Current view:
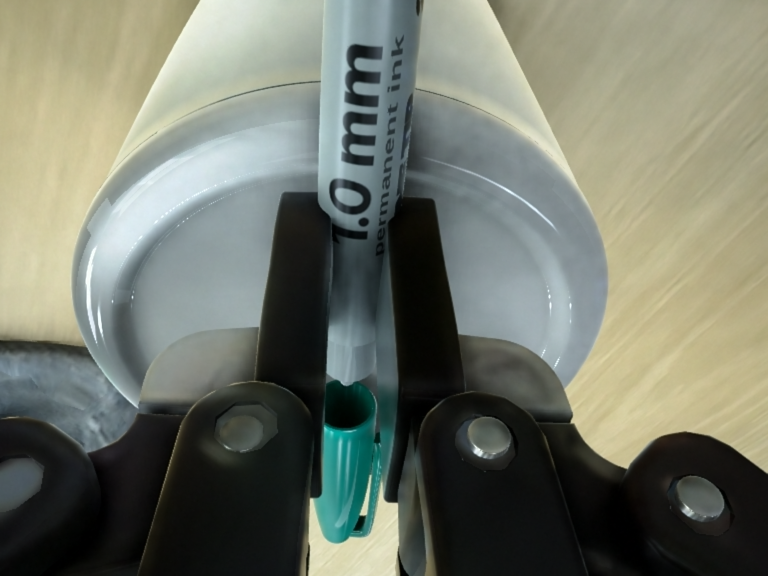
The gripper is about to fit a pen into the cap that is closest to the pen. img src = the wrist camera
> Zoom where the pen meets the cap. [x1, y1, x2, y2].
[240, 230, 490, 480]
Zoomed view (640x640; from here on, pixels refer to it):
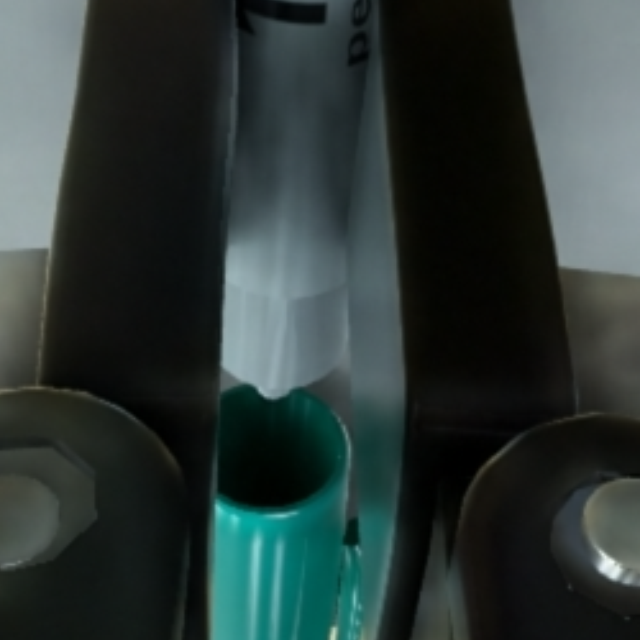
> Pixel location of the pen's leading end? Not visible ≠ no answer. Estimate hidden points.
(274, 390)
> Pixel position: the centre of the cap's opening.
(266, 445)
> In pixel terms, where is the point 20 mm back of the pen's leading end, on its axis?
(287, 200)
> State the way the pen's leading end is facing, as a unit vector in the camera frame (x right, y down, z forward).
[-0.08, 0.69, 0.72]
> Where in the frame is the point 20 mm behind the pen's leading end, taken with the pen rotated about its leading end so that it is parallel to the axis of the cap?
(284, 191)
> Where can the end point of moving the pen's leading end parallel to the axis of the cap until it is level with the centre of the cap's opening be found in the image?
(270, 449)
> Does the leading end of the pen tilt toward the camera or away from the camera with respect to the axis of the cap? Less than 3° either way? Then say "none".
none
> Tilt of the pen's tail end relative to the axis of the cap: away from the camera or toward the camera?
toward
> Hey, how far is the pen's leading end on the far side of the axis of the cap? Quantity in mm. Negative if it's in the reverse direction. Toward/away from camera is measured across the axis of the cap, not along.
0
